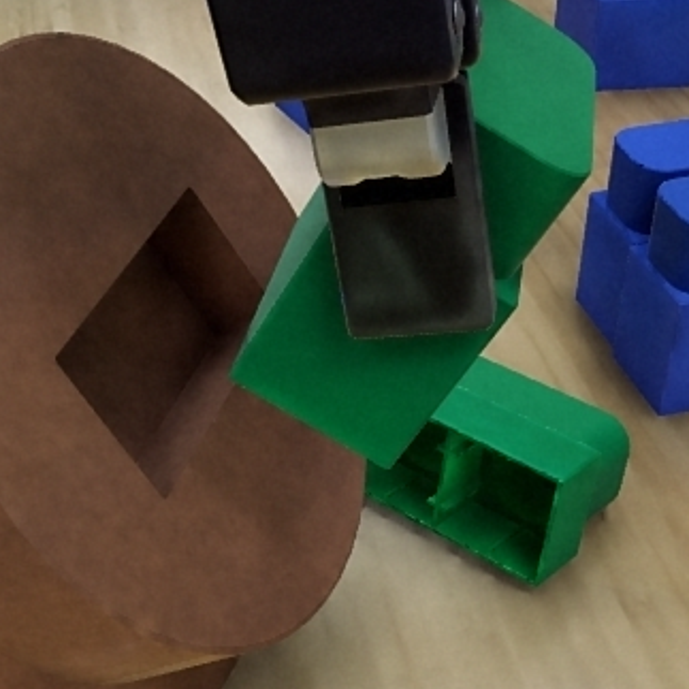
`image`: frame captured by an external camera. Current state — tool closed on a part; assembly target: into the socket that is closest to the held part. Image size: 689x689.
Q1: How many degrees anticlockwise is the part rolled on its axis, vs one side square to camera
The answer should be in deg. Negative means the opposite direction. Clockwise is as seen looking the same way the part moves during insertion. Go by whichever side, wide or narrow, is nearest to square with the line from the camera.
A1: 8.4
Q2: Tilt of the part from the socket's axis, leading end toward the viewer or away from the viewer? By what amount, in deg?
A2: Away, 3.2°
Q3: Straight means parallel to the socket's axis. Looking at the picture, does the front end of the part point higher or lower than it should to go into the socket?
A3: lower
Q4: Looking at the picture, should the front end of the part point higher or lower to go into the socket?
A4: higher
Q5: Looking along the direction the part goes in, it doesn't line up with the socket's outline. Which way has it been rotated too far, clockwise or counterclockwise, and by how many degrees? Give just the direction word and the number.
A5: counterclockwise 2.1
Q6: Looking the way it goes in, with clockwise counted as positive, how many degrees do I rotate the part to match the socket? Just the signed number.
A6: +2.1
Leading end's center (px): (339, 331)
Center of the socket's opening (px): (178, 332)
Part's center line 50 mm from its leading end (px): (493, 112)
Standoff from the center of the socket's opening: 34.9 mm
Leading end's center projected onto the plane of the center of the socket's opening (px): (197, 389)
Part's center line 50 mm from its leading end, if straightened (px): (586, 231)
